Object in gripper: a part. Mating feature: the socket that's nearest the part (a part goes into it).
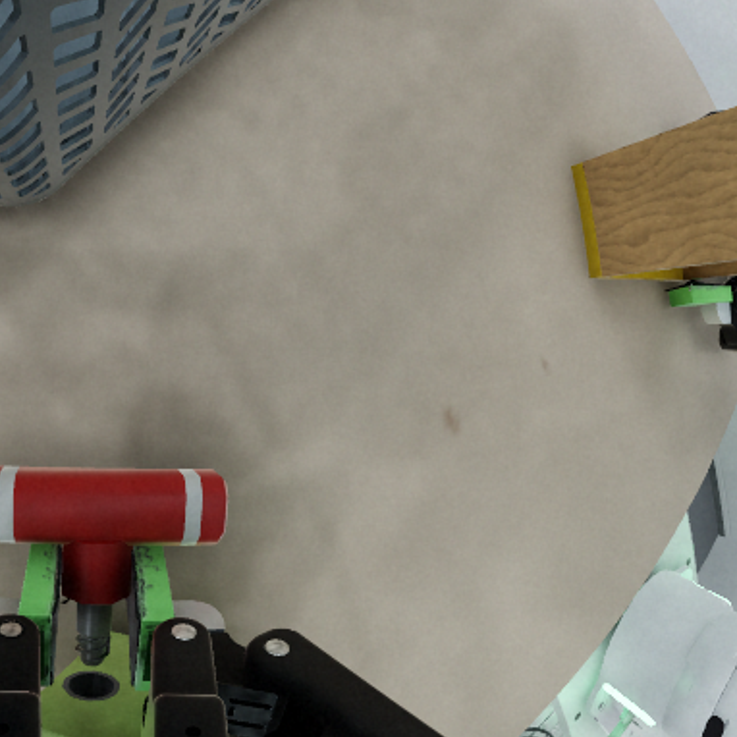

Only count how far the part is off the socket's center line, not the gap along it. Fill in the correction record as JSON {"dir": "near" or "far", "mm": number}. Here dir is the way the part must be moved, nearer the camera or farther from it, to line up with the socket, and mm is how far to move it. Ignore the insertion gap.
{"dir": "far", "mm": 1.8}

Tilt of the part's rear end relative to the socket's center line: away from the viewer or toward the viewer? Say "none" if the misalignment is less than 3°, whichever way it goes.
none

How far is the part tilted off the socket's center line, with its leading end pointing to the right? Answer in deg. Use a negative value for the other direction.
1

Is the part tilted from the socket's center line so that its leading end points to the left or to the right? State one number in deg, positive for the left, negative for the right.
-1
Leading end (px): [92, 662]
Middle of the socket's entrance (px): [91, 685]
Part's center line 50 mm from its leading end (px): [98, 494]
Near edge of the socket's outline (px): [90, 698]
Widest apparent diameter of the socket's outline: 46 px
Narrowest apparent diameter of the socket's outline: 24 px
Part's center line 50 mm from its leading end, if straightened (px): [100, 494]
